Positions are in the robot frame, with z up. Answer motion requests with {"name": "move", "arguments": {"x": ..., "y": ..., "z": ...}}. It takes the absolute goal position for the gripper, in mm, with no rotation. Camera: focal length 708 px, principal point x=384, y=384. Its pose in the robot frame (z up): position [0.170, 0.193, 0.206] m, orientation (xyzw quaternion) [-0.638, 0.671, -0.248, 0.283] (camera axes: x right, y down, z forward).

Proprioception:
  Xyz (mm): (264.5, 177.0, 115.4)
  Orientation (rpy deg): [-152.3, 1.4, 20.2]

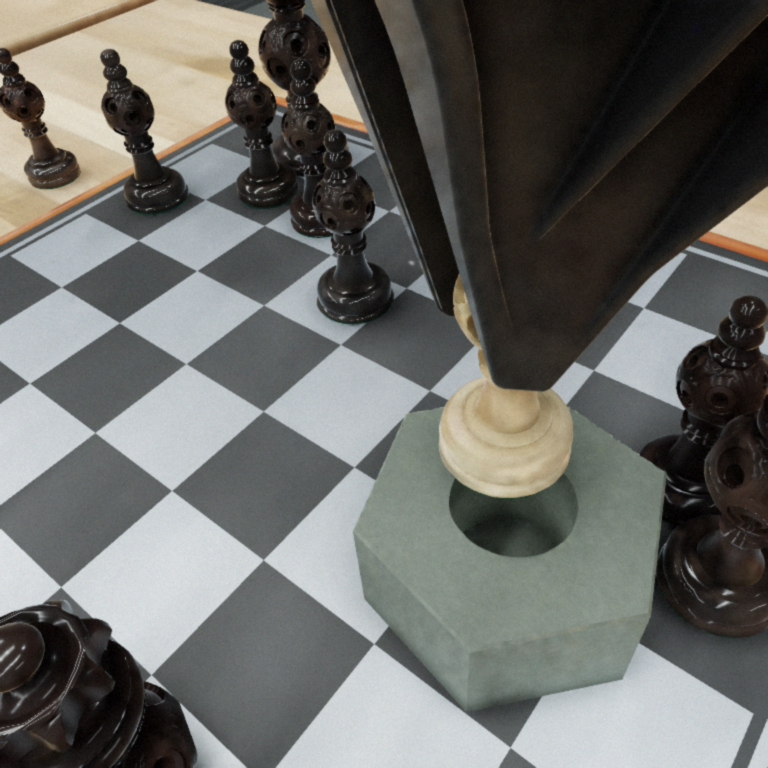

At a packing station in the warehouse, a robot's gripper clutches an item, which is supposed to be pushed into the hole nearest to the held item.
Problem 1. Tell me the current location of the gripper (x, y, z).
(264.5, 177.0, 115.4)
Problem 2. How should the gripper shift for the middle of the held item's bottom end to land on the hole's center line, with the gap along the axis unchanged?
{"name": "move", "arguments": {"x": 261.2, "y": 174.4, "z": 115.4}}
